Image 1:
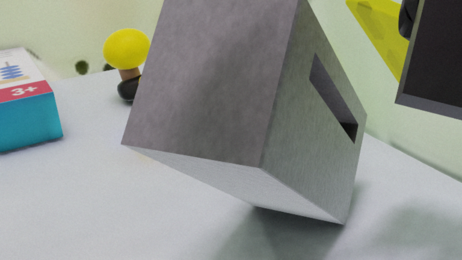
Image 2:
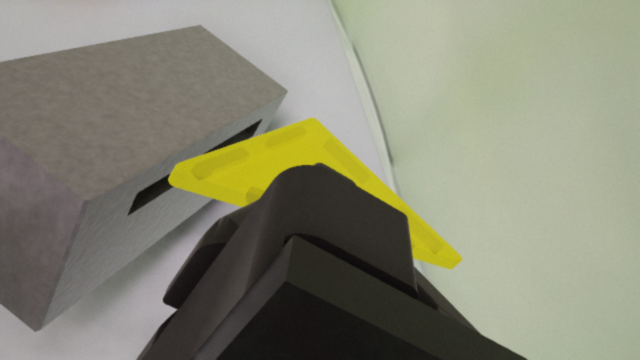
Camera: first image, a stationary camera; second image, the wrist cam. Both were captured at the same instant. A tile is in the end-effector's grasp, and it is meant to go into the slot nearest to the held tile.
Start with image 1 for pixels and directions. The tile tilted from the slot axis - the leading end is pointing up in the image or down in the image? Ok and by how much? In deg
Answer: Down, 1°

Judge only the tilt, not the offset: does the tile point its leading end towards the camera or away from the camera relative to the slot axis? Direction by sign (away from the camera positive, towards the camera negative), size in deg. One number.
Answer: +9

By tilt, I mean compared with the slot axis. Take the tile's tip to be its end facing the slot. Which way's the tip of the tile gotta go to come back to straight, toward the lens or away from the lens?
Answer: Toward

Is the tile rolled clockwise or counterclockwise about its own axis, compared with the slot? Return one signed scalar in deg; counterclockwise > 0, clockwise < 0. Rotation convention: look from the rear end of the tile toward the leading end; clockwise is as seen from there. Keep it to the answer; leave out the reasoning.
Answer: -1
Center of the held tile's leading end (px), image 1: [379, 46]
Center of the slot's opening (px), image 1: [337, 105]
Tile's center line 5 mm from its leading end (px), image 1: [392, 46]
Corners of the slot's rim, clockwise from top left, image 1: [314, 51], [358, 124], [354, 144], [308, 79]
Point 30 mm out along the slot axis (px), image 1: [420, 114]
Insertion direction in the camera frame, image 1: [-0.88, -0.12, 0.45]
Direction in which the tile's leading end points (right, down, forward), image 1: [-0.80, -0.12, 0.59]
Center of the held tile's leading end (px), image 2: [253, 141]
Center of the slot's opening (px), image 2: [207, 158]
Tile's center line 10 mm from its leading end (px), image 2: [276, 164]
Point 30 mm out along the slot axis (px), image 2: [276, 212]
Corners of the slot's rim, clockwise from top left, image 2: [137, 193], [263, 118], [252, 136], [126, 216]
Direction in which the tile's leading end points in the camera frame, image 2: [-0.71, -0.69, 0.16]
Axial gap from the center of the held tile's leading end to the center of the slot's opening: 13 mm
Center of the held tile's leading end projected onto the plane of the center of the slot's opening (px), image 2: [219, 115]
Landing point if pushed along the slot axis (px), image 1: [344, 44]

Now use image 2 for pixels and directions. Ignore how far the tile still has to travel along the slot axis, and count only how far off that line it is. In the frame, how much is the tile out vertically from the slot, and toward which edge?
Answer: 13 mm, toward the top edge

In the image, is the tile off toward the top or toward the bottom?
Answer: Top
